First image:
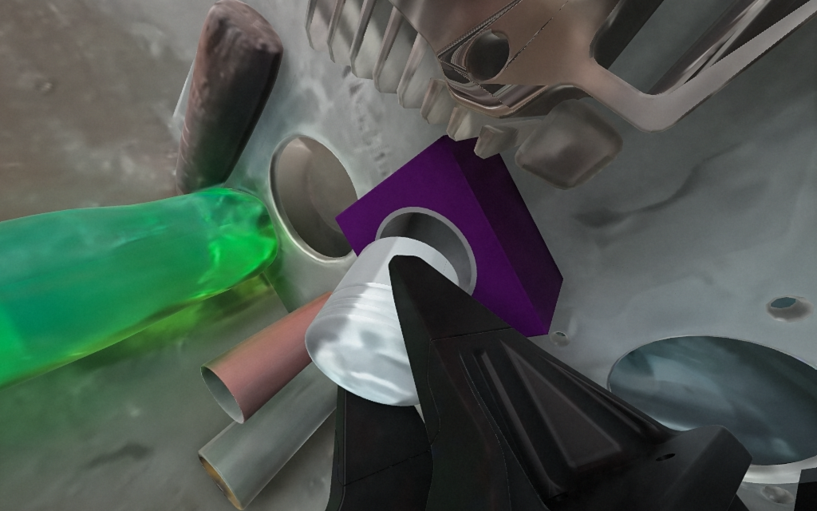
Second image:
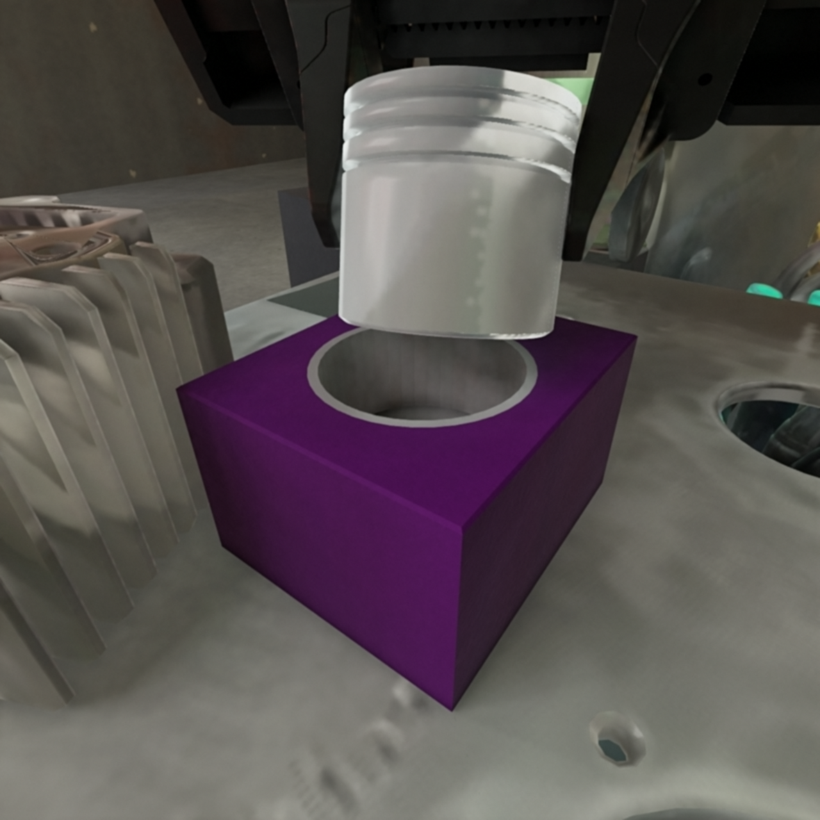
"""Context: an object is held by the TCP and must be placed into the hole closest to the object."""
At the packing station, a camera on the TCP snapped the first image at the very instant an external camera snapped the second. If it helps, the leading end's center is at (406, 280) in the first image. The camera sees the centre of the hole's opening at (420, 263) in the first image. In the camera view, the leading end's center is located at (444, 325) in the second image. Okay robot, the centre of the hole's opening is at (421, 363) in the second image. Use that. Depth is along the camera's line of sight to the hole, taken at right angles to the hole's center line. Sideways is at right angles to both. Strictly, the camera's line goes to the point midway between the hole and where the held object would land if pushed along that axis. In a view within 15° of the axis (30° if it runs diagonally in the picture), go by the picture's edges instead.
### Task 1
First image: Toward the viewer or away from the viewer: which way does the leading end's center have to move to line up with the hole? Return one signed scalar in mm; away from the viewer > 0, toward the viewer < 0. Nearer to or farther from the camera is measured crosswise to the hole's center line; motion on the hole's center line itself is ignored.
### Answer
-4
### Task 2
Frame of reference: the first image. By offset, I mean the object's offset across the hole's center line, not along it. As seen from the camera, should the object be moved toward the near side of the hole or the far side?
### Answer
near
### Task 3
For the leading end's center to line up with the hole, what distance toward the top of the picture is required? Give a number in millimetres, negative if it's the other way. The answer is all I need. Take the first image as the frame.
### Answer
2
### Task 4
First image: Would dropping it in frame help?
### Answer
No
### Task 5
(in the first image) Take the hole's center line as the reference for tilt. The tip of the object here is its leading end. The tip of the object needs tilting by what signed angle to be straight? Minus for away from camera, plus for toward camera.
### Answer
+3°
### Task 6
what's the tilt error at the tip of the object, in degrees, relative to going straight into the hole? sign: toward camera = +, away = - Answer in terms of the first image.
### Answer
-3°
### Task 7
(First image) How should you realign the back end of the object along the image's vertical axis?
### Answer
Tilt it up
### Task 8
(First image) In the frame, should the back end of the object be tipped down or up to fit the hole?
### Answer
up
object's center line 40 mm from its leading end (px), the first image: (371, 362)
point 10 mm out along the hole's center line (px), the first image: (408, 273)
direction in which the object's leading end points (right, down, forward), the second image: [-0.06, 0.97, 0.25]
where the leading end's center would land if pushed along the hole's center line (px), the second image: (443, 363)
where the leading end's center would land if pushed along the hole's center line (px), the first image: (417, 271)
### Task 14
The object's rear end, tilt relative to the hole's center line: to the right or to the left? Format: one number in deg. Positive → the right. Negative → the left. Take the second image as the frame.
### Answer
3
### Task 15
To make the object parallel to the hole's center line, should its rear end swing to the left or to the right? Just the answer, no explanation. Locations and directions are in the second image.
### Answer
left
